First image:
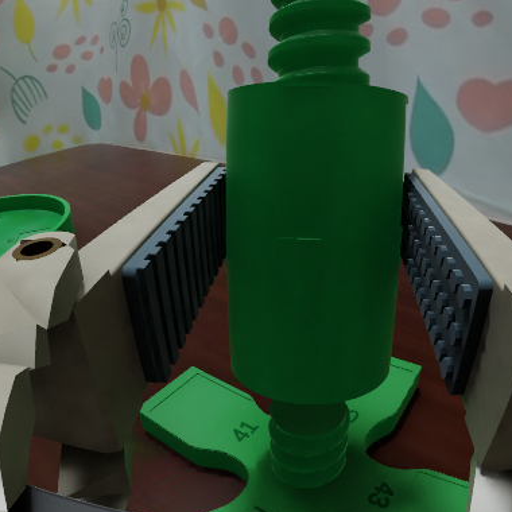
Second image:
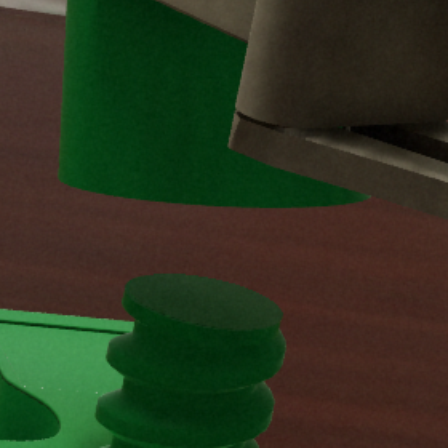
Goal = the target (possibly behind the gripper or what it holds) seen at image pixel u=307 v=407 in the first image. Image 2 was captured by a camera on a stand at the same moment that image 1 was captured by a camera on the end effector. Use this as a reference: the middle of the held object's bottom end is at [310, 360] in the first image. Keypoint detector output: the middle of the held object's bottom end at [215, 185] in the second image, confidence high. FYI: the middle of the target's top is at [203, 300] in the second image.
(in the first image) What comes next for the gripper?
Tilt the held object's tail end 12 degrees toward the camera, pivoting on its bottom. Shift the held object 0.0006 m left and 0.0025 m toward the camera. Then guide it straight on.
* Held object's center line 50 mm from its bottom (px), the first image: [315, 167]
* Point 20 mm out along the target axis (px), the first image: [308, 353]
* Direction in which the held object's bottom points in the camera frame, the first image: [-0.03, 0.97, 0.22]
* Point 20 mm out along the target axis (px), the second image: [231, 159]
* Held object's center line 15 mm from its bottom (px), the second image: [221, 73]
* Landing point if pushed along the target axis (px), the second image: [193, 293]
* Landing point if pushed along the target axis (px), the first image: [309, 401]
